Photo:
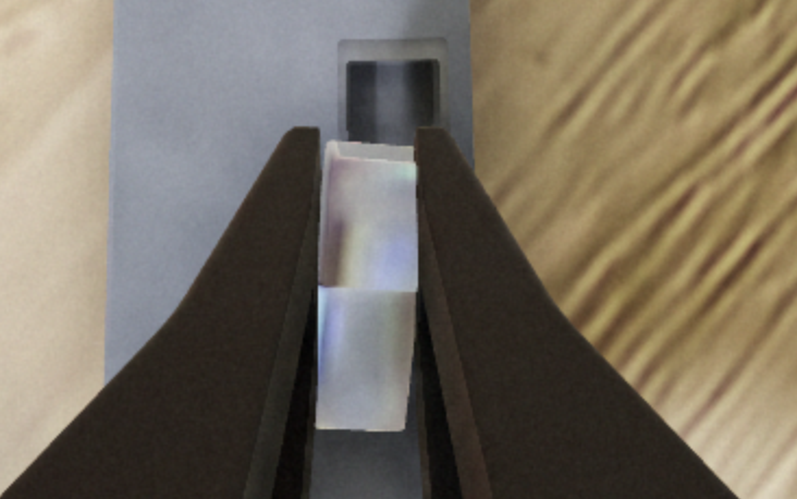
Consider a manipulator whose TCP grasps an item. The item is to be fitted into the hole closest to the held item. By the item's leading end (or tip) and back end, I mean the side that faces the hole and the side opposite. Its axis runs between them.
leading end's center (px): [360, 269]
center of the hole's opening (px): [395, 176]
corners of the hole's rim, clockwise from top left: [346, 61], [439, 59], [445, 294], [349, 298]
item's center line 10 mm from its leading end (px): [371, 308]
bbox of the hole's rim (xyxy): [346, 59, 445, 298]
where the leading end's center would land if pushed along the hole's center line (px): [351, 244]

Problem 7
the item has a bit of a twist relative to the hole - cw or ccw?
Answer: cw

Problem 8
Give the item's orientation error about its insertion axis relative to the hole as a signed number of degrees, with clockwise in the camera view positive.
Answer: 6°

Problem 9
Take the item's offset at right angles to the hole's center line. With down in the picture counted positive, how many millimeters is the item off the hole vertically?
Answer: 7.7 mm

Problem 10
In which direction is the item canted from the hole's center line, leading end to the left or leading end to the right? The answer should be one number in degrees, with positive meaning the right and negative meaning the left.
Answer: -2

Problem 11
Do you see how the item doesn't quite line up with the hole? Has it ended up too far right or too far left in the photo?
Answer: It's ended up too far left.

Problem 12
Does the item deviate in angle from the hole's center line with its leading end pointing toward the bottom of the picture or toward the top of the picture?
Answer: up

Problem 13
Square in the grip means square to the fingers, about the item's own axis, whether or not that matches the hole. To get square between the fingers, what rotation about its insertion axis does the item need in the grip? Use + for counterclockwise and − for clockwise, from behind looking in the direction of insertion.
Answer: 6°

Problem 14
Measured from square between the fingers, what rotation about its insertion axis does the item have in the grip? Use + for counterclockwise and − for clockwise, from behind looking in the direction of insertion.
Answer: -6°
